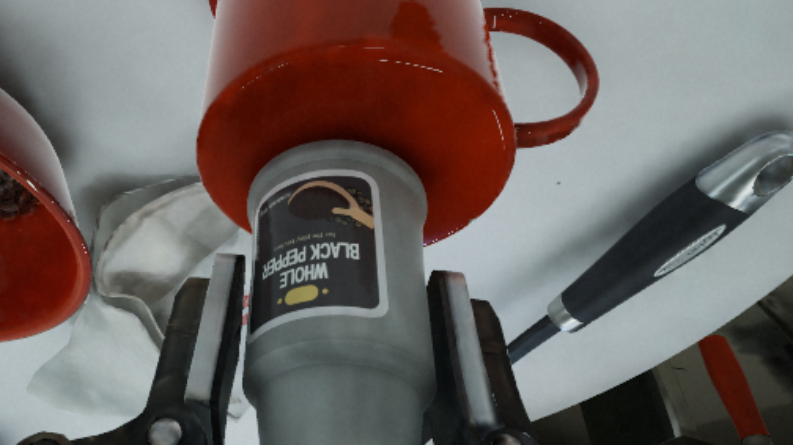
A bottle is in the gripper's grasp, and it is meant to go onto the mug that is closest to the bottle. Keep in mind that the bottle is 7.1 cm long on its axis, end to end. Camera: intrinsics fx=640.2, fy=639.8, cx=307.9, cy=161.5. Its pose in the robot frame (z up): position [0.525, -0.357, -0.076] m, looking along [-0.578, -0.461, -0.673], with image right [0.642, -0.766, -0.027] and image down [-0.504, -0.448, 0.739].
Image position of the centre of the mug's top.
(353, 175)
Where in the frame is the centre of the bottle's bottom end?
(336, 204)
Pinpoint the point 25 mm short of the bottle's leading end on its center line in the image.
(337, 285)
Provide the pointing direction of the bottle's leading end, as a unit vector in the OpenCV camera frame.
[0.02, -0.69, 0.72]
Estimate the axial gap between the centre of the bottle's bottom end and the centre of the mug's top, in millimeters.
2.8 mm
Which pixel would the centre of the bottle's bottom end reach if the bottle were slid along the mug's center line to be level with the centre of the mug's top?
(336, 195)
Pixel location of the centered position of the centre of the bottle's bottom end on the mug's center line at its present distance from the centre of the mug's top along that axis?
(353, 184)
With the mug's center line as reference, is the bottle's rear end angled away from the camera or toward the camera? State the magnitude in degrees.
toward, 4°
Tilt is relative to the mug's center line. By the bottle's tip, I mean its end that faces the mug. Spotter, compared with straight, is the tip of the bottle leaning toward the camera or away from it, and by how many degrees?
Away from the camera, 4°
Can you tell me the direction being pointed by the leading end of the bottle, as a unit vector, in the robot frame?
[-0.05, -0.04, -1.00]
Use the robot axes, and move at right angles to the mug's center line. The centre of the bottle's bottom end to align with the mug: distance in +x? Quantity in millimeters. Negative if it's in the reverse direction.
8.6
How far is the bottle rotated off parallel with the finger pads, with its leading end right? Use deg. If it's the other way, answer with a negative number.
-1
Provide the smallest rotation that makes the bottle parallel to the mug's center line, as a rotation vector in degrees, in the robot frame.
[2, -3, 0]
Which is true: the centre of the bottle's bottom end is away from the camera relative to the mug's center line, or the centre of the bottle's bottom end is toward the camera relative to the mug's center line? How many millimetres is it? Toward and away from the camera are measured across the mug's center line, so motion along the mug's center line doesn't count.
away, 7.8 mm
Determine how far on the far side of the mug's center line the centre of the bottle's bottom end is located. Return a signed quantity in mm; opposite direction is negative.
7.8
